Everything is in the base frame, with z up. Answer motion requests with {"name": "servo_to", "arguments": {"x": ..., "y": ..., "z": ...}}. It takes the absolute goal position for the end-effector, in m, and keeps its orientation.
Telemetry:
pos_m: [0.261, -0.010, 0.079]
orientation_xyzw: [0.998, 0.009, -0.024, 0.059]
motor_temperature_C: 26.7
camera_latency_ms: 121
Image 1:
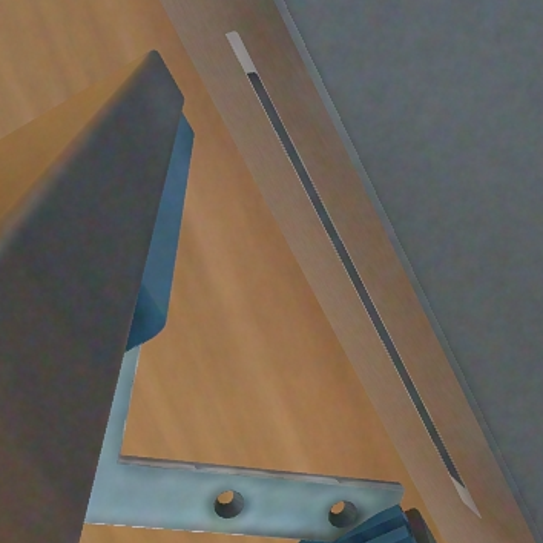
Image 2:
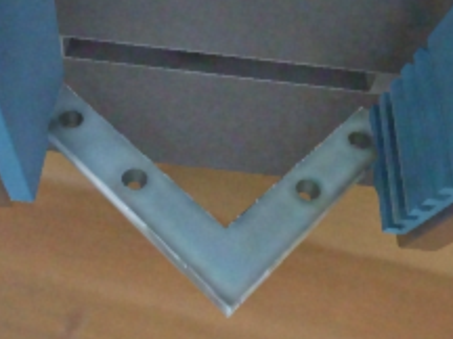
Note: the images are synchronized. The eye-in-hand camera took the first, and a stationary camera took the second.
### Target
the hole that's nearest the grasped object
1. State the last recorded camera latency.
121 ms
